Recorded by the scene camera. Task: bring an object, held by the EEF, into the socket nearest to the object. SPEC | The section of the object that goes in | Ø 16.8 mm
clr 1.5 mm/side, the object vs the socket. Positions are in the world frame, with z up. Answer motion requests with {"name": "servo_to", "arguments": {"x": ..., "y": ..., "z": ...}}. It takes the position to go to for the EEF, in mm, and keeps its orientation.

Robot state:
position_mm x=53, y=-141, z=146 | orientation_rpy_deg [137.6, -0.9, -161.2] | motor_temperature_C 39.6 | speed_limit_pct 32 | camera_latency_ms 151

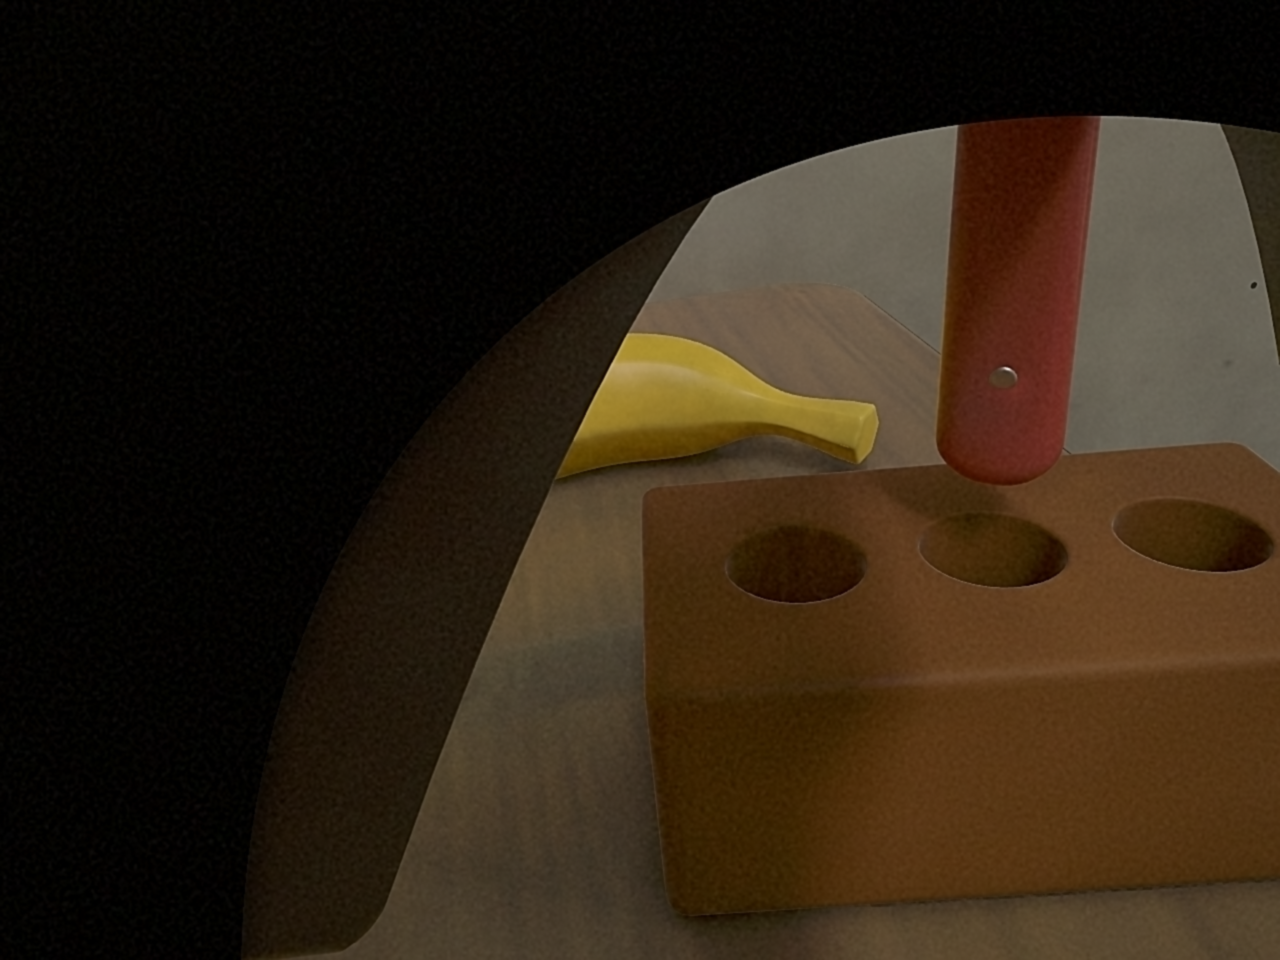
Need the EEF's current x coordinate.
53
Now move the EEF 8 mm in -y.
{"name": "servo_to", "arguments": {"x": 53, "y": -149, "z": 146}}
